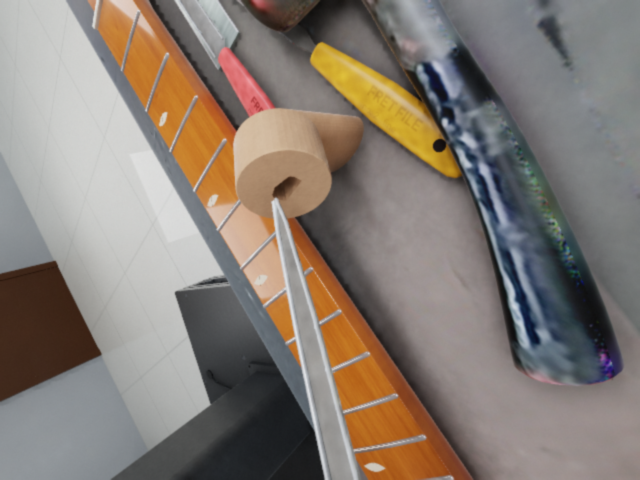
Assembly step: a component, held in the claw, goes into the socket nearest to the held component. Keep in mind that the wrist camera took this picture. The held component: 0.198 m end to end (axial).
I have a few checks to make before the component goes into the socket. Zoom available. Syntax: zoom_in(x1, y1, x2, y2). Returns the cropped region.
zoom_in(180, 140, 330, 290)
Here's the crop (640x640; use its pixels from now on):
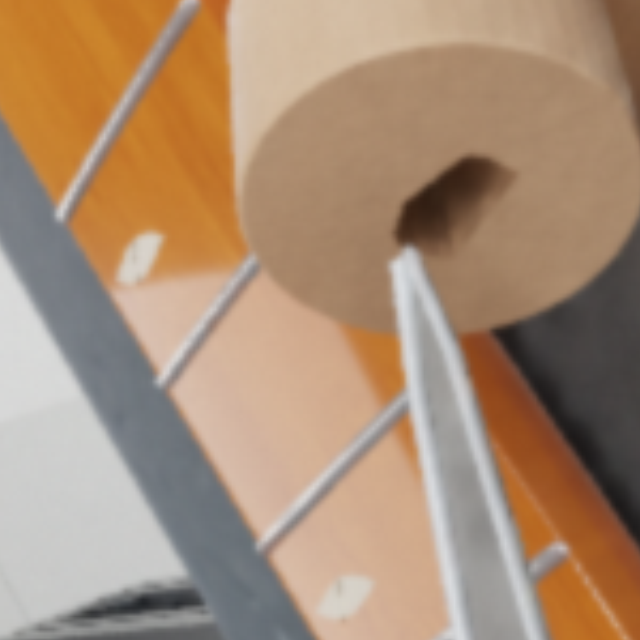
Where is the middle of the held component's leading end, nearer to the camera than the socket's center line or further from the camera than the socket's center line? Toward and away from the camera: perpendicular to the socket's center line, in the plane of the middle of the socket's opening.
Nearer
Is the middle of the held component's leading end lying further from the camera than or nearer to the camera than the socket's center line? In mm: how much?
Nearer, 4.0 mm
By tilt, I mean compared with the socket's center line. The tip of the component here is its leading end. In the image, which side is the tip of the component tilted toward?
Left
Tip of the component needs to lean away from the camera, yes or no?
Yes
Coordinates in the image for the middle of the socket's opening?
[448, 206]
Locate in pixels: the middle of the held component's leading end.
[404, 257]
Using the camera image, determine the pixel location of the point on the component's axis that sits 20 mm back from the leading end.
[454, 473]
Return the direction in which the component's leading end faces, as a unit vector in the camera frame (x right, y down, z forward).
[-0.25, -0.82, 0.52]
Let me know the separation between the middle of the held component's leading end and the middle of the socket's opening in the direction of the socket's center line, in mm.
8.7 mm
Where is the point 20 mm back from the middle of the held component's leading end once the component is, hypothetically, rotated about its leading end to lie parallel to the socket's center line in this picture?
[434, 469]
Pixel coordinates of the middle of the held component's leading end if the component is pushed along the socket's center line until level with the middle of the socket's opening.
[393, 178]
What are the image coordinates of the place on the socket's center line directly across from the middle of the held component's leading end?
[461, 283]
